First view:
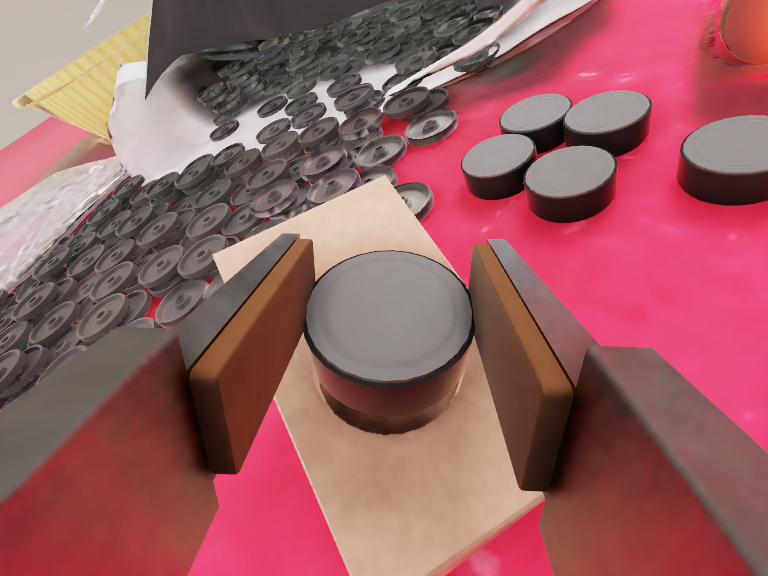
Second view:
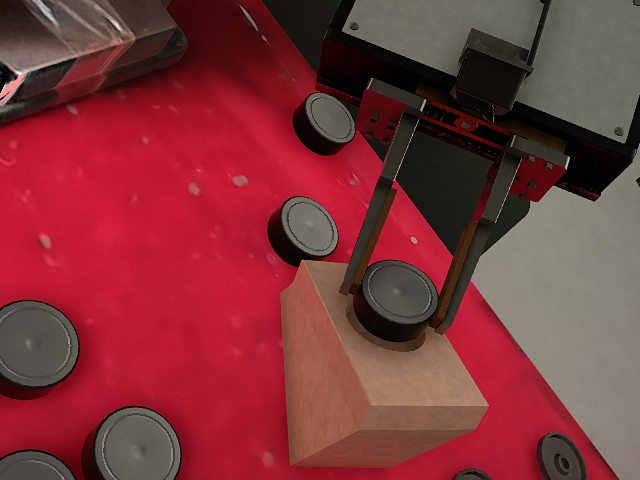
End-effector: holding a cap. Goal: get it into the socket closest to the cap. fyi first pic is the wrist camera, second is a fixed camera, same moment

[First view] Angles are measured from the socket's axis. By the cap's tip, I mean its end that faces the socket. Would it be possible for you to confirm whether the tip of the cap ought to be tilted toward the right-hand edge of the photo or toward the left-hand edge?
It ought to be tilted toward the right-hand edge.

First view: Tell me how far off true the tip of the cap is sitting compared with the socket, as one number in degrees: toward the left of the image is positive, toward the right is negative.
2.1°

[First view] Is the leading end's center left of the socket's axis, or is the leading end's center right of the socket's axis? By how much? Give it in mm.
Right, 0.4 mm

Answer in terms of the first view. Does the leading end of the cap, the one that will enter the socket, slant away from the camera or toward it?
toward
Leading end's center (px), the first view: (389, 346)
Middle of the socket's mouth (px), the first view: (387, 352)
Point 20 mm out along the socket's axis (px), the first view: (385, 323)
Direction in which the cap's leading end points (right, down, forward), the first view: [0.01, 0.67, 0.74]
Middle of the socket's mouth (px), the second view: (385, 322)
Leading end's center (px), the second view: (390, 310)
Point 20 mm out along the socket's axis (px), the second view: (402, 286)
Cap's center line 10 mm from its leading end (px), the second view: (397, 296)
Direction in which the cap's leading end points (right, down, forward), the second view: [-0.24, 0.65, 0.72]
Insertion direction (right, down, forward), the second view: [-0.32, 0.81, 0.50]
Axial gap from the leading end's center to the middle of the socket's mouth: 6.4 mm
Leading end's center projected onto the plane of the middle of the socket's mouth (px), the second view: (384, 321)
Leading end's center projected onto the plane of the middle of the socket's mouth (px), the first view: (389, 354)

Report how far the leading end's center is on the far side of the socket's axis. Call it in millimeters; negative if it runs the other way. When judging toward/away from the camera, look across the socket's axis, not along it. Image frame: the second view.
0.3
